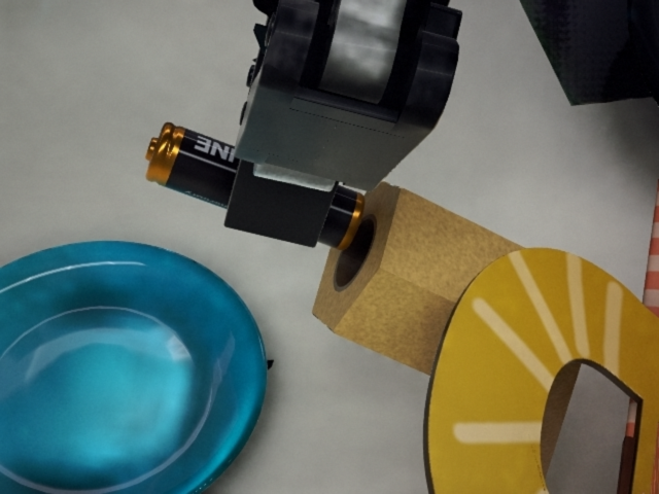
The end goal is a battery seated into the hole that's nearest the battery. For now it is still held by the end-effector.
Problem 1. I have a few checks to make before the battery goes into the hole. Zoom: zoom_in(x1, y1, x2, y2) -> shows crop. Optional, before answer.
zoom_in(110, 90, 420, 400)
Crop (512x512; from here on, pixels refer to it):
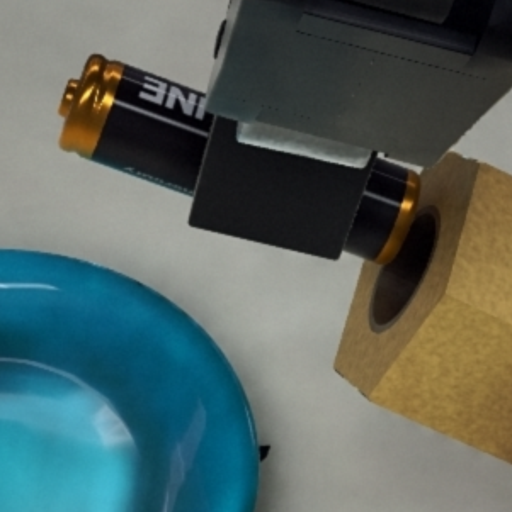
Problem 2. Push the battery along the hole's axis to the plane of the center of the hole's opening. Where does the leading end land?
[414, 225]
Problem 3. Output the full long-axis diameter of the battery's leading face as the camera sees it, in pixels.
100 px
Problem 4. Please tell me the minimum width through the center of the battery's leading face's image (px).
20 px
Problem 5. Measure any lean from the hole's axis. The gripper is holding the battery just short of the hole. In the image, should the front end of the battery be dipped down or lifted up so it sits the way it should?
down
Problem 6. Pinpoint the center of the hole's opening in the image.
[403, 268]
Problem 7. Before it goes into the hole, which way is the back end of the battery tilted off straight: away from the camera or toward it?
The back end is tilted 6.2° away from the camera.
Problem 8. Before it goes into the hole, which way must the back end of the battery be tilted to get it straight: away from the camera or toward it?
The back end must be tilted 6.2° toward the camera.
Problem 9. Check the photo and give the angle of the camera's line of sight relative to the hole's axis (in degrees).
72.0°
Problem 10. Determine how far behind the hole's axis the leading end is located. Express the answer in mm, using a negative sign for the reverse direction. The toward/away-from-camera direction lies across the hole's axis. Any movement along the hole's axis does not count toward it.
4.2
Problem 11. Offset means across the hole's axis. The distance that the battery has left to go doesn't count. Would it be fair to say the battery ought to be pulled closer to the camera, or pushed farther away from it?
pulled
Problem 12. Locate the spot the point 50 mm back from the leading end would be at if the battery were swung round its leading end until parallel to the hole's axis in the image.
[79, 67]
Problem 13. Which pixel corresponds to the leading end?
[403, 220]
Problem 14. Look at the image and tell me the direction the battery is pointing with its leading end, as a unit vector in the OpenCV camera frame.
[0.92, 0.33, 0.18]
